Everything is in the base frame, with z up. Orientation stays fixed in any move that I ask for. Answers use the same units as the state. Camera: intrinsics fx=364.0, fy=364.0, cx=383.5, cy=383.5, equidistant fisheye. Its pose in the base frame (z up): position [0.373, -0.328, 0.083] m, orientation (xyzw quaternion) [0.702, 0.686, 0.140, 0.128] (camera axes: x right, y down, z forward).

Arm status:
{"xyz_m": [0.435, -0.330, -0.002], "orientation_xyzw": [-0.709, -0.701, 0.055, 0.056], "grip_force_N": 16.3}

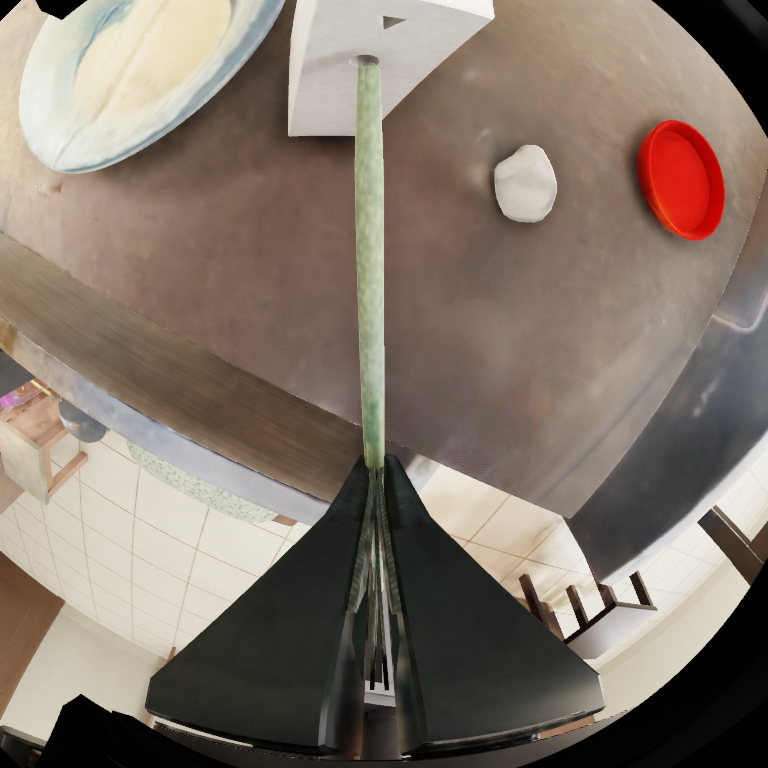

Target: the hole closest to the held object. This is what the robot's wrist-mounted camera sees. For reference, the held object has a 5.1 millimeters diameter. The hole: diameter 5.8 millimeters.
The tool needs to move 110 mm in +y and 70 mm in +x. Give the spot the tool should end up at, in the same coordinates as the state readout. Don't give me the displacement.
[0.505, -0.220, -0.002]
